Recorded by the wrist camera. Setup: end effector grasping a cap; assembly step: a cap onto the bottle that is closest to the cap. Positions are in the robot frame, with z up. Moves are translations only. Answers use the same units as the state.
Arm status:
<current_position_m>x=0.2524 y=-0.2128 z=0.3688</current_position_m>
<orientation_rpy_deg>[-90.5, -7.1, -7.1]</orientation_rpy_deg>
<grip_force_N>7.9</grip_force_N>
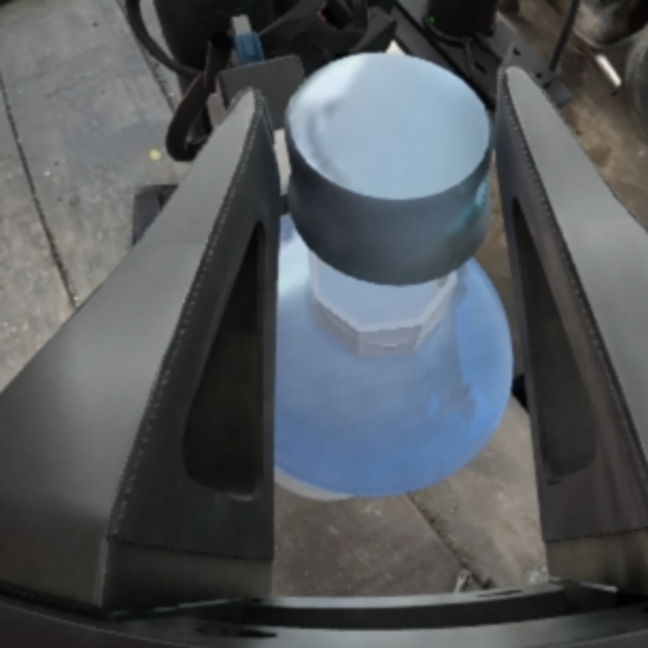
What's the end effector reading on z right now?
0.3688 m
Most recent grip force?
7.9 N
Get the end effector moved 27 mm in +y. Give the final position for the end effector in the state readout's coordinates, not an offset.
x=0.2524 y=-0.1858 z=0.3688
